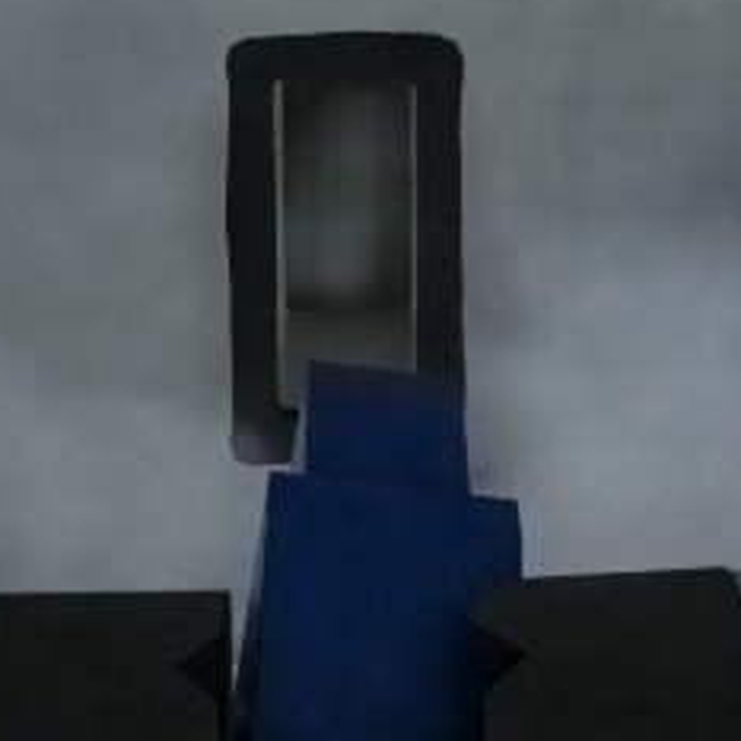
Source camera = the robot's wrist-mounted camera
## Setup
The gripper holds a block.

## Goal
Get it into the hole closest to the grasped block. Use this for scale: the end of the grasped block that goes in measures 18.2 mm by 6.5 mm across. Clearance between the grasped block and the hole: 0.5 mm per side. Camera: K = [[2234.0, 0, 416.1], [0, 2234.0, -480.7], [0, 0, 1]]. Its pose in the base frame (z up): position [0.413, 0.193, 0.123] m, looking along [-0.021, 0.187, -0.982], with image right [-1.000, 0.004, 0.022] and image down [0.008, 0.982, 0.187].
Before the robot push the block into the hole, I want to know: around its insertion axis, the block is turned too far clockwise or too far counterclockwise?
Too far clockwise
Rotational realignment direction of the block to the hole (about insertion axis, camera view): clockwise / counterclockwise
counterclockwise
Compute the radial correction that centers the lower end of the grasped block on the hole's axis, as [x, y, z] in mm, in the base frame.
[0.5, -1.8, 0.0]
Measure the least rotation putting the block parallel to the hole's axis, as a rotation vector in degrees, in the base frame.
[1, 0, 0]
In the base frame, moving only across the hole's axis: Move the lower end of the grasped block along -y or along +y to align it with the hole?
-y
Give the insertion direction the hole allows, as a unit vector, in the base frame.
[0.00, 0.00, -1.00]
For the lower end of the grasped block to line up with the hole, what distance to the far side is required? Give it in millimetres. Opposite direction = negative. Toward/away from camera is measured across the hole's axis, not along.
-1.8
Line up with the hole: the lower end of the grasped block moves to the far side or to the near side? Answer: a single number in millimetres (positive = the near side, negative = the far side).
1.8
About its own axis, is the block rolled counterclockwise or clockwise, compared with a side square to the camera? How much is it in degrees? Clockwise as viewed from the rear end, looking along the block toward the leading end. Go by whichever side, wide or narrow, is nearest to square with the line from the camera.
Clockwise, 8.6°
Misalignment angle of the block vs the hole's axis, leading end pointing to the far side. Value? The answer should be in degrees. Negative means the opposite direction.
-1.5
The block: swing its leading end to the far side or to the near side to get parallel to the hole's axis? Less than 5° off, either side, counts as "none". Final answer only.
none
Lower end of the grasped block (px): (352, 559)
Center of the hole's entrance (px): (345, 250)
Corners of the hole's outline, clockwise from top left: (271, 77), (416, 76), (417, 418), (277, 420)
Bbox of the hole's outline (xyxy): [271, 76, 417, 420]
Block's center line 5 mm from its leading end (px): (352, 641)
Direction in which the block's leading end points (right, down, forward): [-0.03, -0.21, 0.98]
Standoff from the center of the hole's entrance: 22.6 mm
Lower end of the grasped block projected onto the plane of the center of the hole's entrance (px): (355, 282)
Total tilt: 1.5°
